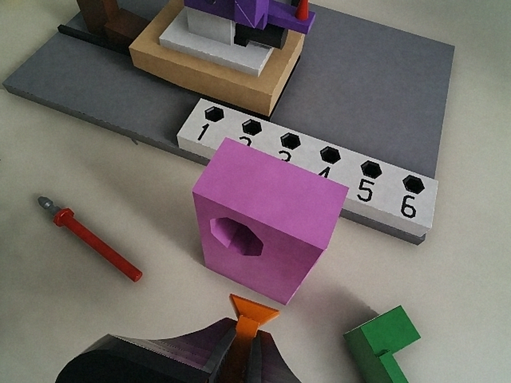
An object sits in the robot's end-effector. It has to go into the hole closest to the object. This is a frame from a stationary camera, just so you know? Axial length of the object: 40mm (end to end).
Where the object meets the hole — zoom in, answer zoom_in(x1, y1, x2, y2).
zoom_in(160, 143, 400, 383)
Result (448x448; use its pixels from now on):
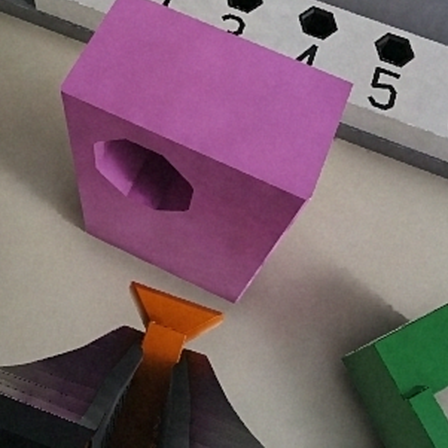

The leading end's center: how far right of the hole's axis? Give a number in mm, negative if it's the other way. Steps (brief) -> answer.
Leading end at [176, 300], hole at [142, 177]
Gap along the axis ≈ 19.8 mm
Pushed straight in, it lands at [215, 213]
Its miss has a component of 81.3 px right
Scale that way ≈ 4.71 px/mm
Offset = 81.3 / 4.71 = 17.3 mm
Answer: 17.3

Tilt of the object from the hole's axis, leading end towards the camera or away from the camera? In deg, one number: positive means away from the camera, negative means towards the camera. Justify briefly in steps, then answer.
If it were straight, the object would be seen about 78° from end-on
It's seen about 83° from end-on
Its rear end leans 83 - 78 = 5° away from the camera, so its leading end points towards the camera
Answer: -5

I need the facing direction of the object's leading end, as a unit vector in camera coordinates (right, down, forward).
[0.32, -0.86, 0.41]

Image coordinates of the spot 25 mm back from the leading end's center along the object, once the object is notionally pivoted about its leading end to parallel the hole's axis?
[119, 430]
